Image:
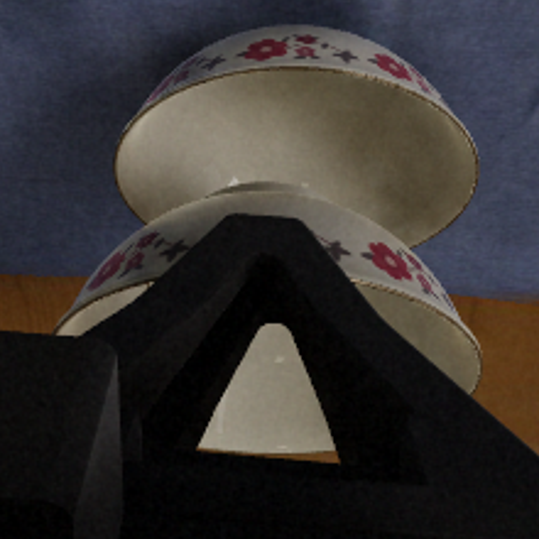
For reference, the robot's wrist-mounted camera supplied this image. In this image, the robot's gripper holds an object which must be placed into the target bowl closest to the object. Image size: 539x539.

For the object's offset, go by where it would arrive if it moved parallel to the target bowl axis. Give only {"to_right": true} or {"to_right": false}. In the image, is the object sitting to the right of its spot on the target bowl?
{"to_right": false}
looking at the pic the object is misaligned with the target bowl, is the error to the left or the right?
to the left
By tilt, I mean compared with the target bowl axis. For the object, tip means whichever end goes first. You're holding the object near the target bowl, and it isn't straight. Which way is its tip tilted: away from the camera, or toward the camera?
away
